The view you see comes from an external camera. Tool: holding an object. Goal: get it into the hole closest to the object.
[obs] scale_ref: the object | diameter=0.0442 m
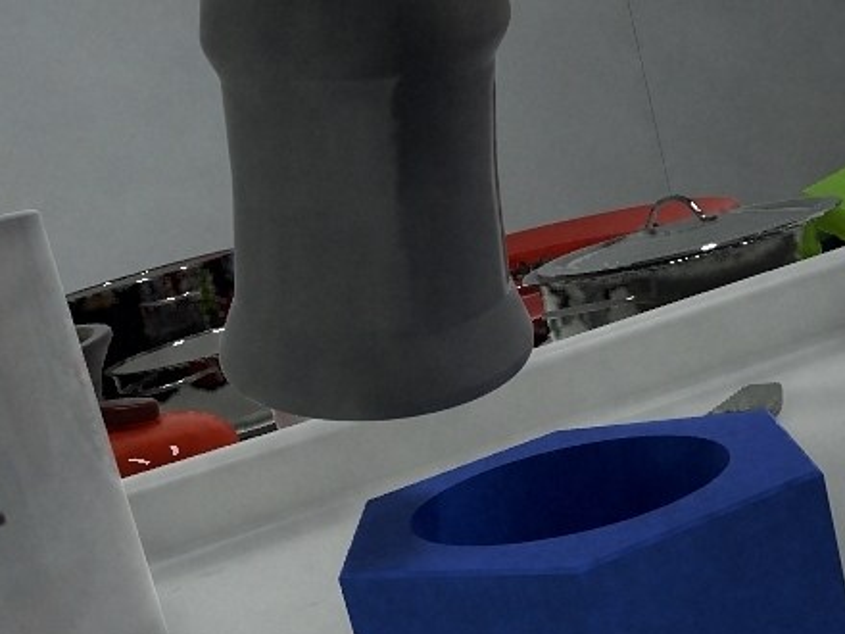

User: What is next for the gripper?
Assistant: Swing the object's top 11° left and 17° away from the camera, pivoting on its bottom. Move the object 21 mm right and 4 mm towards the camera. Then guide it straight in.
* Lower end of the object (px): x=375, y=350
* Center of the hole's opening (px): x=565, y=486
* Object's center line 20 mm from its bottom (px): x=366, y=215
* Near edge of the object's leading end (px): x=375, y=424
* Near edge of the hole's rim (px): x=586, y=531
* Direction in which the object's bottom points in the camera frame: [0.09, 0.86, 0.49]
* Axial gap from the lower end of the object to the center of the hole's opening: 25 mm
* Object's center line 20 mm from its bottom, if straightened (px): x=338, y=211
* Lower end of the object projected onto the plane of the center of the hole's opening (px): x=419, y=514
